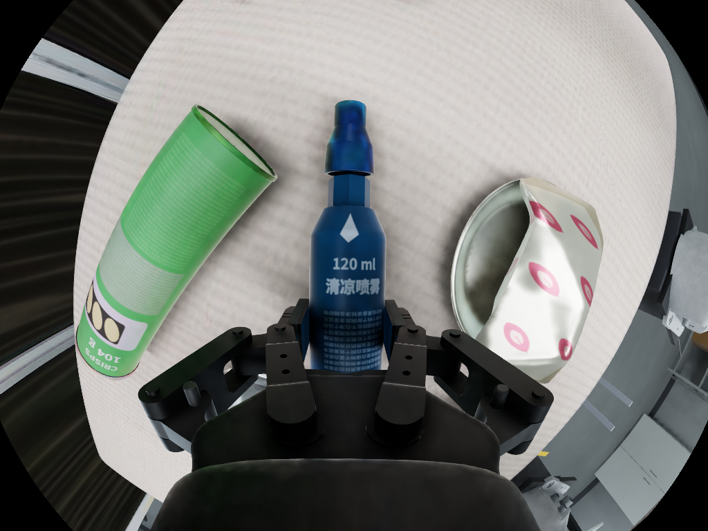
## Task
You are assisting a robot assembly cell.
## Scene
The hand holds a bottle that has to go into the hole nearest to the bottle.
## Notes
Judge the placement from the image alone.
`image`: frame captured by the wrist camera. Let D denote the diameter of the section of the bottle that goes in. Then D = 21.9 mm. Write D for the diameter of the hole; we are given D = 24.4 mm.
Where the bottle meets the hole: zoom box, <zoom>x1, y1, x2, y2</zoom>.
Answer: <zoom>250, 150, 440, 340</zoom>
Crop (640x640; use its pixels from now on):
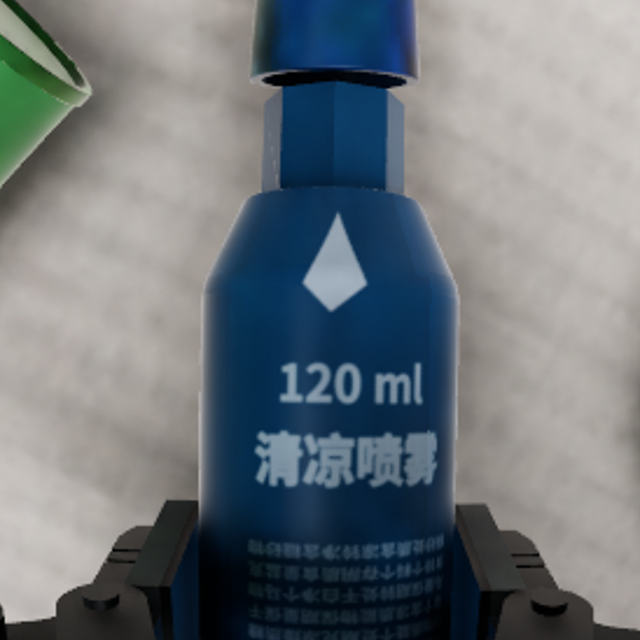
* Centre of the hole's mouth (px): (334, 81)
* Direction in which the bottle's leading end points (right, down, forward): [0.02, -1.00, -0.01]
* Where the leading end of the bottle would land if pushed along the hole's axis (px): (334, 79)
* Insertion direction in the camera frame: [0.02, -0.98, -0.20]
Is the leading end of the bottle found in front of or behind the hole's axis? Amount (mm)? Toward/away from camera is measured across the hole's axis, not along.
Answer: Hard to tell from this view: somewhere between 6.0 mm in front and 7.0 mm behind. A closer look or another angle would help.
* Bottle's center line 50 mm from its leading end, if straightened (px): (330, 392)
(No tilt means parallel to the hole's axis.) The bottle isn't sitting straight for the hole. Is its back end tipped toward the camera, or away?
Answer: Toward
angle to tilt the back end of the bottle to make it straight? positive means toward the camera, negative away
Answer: -11.3°
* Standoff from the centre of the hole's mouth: 4.1 mm
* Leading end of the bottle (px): (334, 103)
